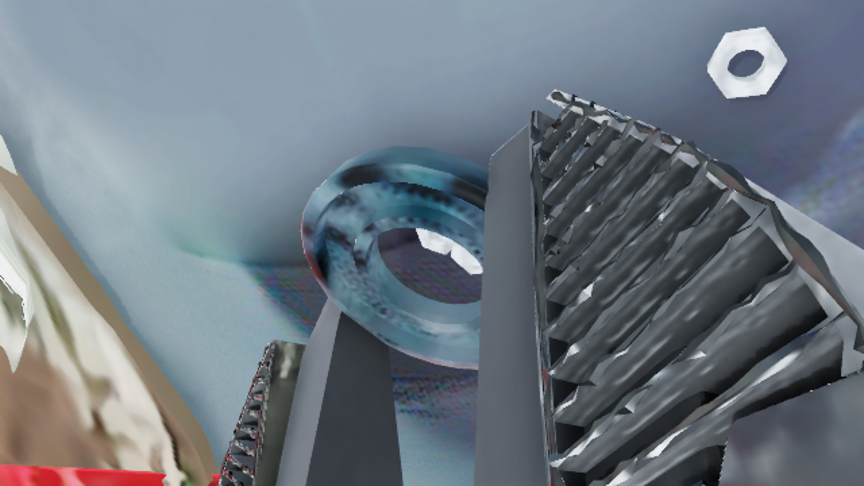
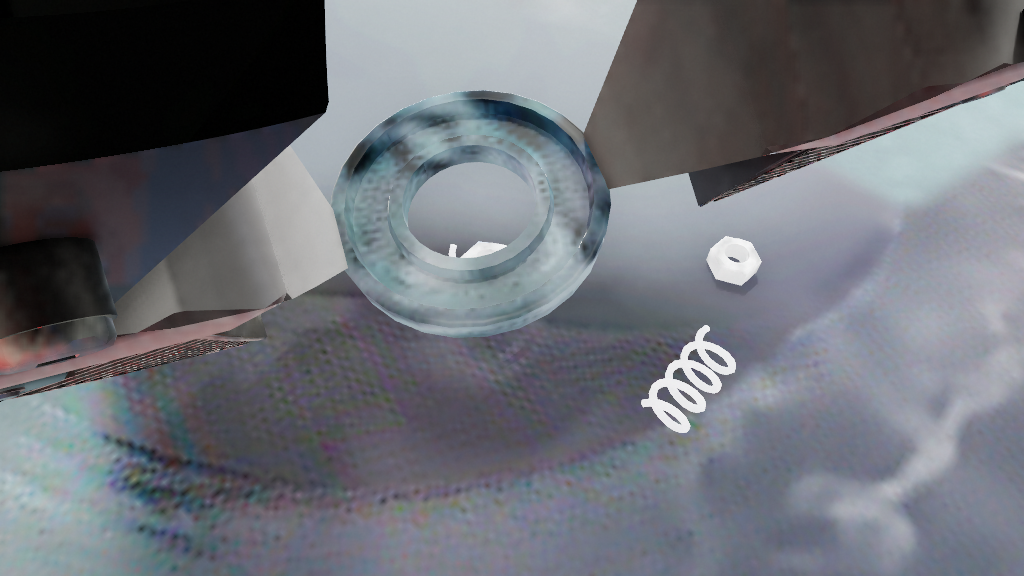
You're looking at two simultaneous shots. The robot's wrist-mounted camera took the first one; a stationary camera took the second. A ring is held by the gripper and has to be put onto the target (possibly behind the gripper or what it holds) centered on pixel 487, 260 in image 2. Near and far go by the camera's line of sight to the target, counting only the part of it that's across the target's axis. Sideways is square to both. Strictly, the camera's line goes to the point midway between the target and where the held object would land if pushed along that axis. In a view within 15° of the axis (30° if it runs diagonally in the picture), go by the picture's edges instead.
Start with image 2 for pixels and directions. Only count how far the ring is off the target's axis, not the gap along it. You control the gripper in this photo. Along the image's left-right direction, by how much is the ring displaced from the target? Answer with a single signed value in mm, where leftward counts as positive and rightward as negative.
+2.8 mm
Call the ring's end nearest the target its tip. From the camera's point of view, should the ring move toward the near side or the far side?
Toward the near side.
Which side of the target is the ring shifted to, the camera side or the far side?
The far side, 4.4 mm.
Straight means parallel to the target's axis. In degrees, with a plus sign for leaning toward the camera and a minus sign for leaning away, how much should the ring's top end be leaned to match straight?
-10.2°
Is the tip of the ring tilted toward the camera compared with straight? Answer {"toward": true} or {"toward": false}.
{"toward": false}
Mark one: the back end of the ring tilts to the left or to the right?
left
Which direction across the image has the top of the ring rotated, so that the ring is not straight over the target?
Left
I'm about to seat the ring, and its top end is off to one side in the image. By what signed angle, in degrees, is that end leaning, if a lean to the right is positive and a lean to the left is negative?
-6.1°
